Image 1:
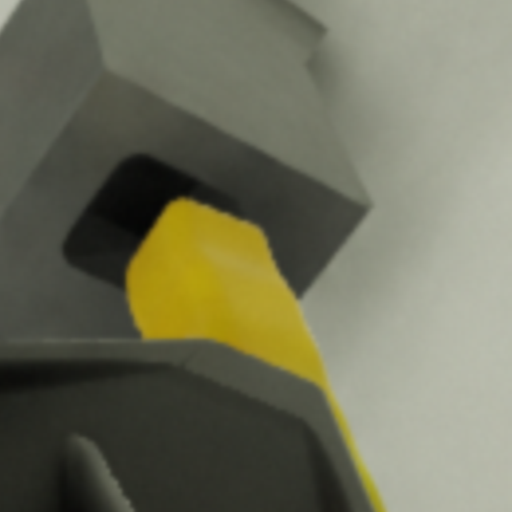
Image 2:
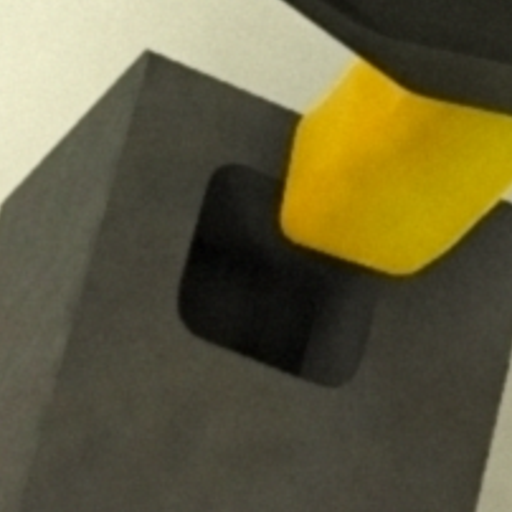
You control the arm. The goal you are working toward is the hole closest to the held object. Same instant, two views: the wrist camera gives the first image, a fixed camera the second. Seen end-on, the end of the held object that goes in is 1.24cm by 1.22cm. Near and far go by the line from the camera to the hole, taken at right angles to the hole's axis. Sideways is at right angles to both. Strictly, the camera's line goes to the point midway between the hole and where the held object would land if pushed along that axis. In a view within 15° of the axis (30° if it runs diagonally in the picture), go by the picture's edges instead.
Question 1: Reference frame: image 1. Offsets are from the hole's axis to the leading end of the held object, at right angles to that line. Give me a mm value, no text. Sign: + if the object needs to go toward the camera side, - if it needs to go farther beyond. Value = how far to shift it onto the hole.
-1.9
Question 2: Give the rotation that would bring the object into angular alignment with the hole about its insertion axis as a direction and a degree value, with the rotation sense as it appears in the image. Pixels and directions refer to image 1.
clockwise 5.1 deg
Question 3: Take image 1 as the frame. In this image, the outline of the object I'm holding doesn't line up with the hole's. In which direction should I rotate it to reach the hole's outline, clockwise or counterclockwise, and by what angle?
Clockwise, 5.1°.
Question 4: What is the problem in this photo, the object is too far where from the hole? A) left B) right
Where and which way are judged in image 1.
B
